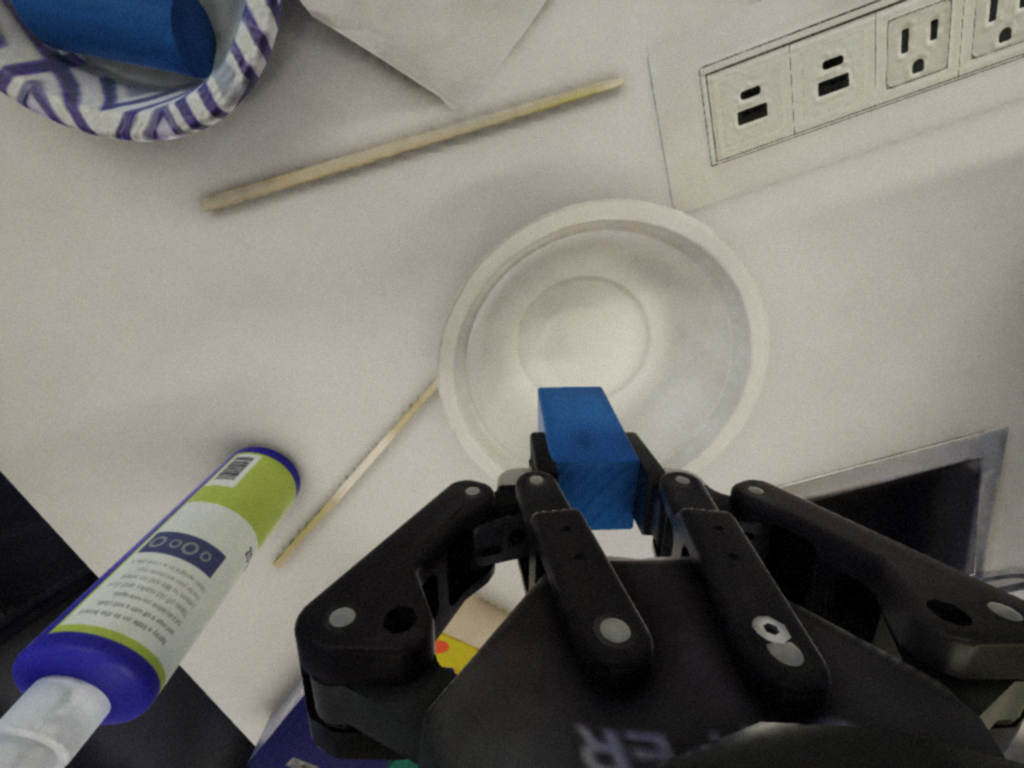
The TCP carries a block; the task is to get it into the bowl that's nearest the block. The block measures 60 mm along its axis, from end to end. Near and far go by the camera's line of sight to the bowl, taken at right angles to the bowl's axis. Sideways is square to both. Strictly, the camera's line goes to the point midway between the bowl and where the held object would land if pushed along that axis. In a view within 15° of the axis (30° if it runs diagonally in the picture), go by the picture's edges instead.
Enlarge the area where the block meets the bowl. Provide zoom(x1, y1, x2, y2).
zoom(320, 170, 890, 740)
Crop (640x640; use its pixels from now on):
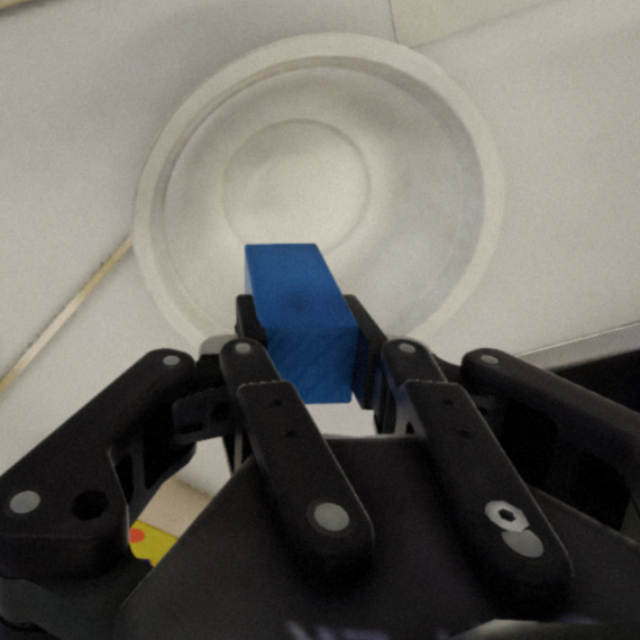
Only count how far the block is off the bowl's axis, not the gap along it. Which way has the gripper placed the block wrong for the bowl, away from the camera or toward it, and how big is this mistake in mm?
Away from the camera, 8.5 mm.
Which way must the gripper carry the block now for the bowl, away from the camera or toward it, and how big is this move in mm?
Toward the camera, 8.5 mm.
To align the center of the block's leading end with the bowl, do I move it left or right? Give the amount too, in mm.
21.2 mm right
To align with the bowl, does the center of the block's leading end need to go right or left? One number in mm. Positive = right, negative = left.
21.2
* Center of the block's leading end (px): (279, 275)
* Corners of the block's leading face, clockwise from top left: (244, 243), (317, 242), (312, 304), (243, 306)
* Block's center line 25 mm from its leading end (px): (288, 306)
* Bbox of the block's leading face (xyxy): [243, 242, 317, 306]
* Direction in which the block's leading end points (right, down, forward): [-0.02, -0.40, 0.92]
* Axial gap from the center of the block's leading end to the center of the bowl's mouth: 7.0 mm
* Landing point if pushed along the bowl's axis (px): (277, 267)
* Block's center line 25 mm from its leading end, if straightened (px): (288, 306)
